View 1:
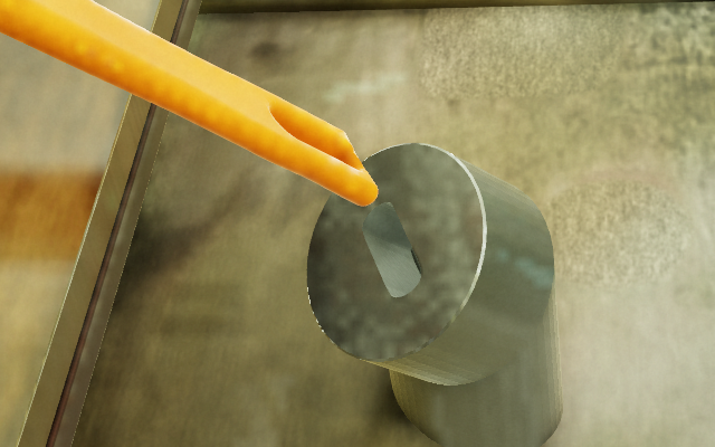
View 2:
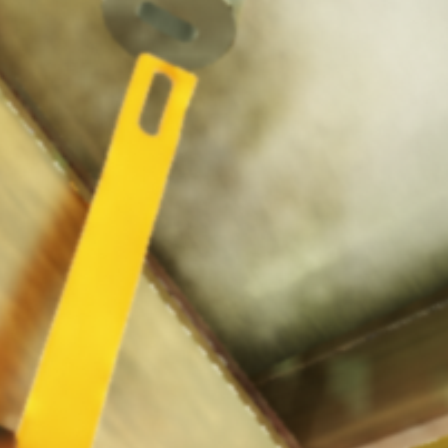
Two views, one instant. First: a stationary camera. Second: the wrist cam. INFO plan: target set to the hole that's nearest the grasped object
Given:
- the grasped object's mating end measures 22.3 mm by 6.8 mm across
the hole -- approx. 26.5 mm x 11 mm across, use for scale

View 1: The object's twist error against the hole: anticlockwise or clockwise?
The twist error is anticlockwise.
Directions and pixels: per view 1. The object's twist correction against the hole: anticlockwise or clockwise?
The twist correction is clockwise.
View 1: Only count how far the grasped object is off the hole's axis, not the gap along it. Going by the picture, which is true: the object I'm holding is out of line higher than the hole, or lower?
higher
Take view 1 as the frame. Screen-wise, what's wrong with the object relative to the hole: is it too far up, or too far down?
It's too far up on the screen.
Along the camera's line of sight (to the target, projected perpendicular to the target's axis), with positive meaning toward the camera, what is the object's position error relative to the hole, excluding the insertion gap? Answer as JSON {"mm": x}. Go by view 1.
{"mm": 11.1}
